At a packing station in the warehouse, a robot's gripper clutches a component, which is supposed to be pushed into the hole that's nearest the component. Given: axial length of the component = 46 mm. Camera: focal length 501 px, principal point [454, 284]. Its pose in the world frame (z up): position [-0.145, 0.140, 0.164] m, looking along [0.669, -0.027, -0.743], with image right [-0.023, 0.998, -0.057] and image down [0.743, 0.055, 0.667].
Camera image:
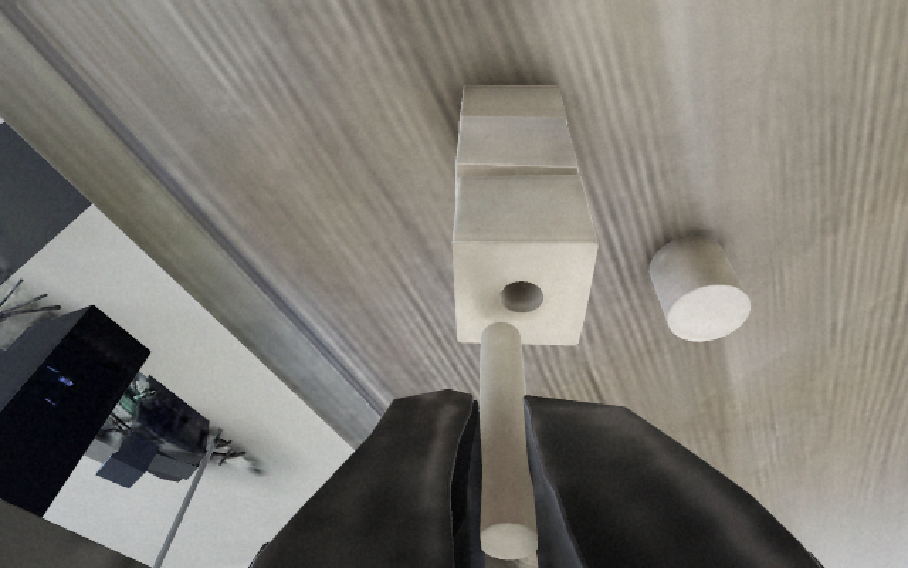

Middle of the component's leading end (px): [500, 337]
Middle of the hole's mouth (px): [521, 297]
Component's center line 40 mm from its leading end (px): [507, 500]
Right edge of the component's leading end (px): [520, 336]
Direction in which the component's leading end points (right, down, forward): [0.06, -0.51, 0.86]
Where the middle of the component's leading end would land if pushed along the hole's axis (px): [500, 315]
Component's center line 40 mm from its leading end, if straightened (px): [503, 528]
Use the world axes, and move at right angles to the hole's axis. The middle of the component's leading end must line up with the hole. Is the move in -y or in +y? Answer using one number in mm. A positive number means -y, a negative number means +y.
-4.2
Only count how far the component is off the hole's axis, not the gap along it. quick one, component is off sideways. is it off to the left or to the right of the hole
to the left
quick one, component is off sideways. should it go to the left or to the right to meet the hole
to the right
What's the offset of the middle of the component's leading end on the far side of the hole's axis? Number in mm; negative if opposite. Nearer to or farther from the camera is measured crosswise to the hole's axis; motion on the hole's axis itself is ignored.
5.2
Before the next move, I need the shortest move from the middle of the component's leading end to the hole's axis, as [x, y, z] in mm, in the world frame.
[-5.8, 4.2, 0.0]
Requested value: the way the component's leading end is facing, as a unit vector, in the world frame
[0.19, 0.01, -0.98]
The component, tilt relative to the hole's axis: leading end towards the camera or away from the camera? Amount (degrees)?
Away, 11°
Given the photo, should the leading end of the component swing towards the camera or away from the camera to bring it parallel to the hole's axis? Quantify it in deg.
Towards, 11°
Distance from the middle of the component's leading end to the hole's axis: 7.1 mm
